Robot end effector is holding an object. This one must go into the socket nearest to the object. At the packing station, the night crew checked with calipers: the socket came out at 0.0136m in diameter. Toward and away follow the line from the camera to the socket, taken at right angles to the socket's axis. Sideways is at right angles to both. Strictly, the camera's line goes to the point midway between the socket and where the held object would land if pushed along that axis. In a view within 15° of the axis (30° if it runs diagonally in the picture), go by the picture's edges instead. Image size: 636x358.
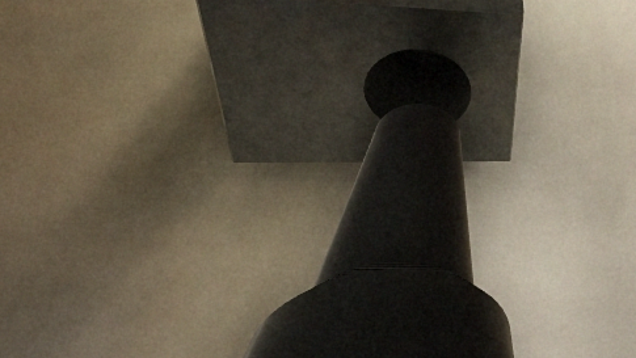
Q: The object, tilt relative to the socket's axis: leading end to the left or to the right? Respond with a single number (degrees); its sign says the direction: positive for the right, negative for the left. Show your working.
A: Leading end at (418, 135)
20 mm back along its center line: (401, 261)
If it were straight, that would be at (396, 262)
The difference has a component of 4.1 px to the right
At about 10.97 px/mm, that's 4.1 / 10.97 = 0.4 mm
Its rear end leans asin(0.4 / 20) = 1° that way, so its leading end points to the left
So: -1
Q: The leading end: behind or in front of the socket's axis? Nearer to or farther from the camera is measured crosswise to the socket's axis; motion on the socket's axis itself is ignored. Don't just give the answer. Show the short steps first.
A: Leading end at (418, 135), socket at (419, 92)
Gap along the axis ≈ 7.3 mm
Pushed straight in, it lands at (424, 102)
Its miss has a component of 9.2 px away from the viewer
Scale that way ≈ 6.0 px/mm
Offset = 9.2 / 6.0 = 1.5 mm
So: behind
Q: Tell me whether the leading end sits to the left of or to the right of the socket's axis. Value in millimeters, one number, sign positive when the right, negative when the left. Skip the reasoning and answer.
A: 0.9
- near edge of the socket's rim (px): (426, 50)
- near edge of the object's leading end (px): (424, 103)
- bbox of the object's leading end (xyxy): [374, 102, 460, 166]
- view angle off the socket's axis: 35°
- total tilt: 1°
